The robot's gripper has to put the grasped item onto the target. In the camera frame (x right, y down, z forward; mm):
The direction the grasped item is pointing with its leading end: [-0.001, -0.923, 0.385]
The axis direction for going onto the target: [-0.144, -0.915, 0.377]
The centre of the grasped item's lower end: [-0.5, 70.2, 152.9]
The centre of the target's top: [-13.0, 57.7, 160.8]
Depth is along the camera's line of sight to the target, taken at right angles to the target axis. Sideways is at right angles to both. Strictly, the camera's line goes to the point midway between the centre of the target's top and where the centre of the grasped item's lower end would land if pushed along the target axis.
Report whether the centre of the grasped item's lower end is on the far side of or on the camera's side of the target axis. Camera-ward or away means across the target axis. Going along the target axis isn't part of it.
Camera's side
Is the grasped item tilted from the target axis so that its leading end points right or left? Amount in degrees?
Right, 8 degrees
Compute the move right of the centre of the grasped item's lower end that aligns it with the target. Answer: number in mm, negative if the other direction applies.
-10.2
